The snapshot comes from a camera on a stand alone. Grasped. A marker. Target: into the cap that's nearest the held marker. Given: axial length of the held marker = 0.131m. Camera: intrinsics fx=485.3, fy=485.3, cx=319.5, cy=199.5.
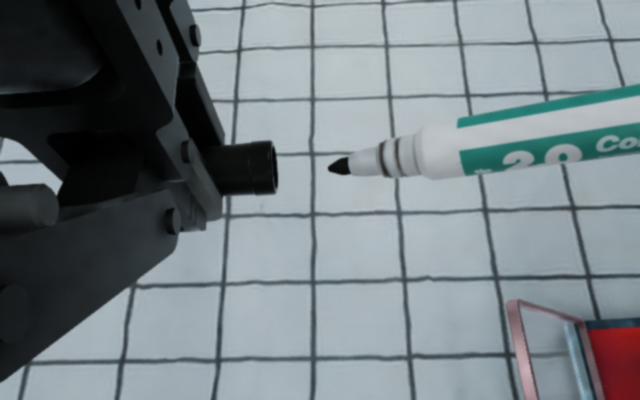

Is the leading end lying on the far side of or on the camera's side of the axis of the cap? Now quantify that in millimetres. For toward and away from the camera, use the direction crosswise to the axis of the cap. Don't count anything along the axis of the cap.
Unclear from this view: probably between 1 mm to the far side and 13 mm to the far side. I'd look again from closer, or from another side.
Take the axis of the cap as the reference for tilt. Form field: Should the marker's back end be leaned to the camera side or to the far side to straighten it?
The back end should be leaned 24° to the far side.
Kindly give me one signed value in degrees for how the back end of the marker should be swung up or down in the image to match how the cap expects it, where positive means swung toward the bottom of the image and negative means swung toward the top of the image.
+5°
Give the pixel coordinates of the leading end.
(328, 168)
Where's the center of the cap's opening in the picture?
(274, 167)
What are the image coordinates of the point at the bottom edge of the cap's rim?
(276, 189)
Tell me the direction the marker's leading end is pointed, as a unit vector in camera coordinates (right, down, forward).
[-0.90, 0.12, 0.43]
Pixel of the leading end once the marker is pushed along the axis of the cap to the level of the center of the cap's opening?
(277, 172)
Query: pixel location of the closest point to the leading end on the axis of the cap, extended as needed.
(328, 163)
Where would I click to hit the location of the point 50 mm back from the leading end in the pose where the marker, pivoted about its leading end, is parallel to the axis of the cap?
(490, 157)
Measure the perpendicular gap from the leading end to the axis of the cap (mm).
7 mm
